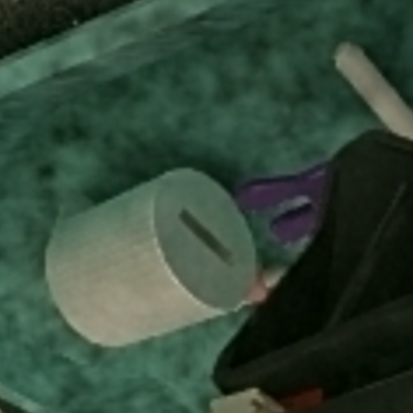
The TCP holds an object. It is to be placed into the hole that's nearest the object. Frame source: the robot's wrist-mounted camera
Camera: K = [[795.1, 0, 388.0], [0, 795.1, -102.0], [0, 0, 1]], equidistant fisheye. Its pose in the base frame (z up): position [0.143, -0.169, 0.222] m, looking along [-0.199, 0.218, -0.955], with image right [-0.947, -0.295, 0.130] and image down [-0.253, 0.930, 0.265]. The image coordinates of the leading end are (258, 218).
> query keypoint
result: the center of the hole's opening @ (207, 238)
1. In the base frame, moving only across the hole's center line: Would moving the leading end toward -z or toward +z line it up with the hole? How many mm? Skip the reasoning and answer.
5.5 mm -z

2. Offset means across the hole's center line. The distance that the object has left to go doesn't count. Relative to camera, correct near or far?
Far

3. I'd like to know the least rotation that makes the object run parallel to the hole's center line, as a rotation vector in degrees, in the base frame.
[-1, 1, 1]

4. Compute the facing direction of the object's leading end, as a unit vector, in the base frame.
[0.64, 0.75, -0.18]
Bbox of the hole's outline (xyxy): [178, 206, 235, 269]
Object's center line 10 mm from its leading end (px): (289, 205)
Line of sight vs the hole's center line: 53°
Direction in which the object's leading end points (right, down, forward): [-0.85, 0.49, 0.21]
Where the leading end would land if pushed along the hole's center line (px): (194, 244)
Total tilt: 2°
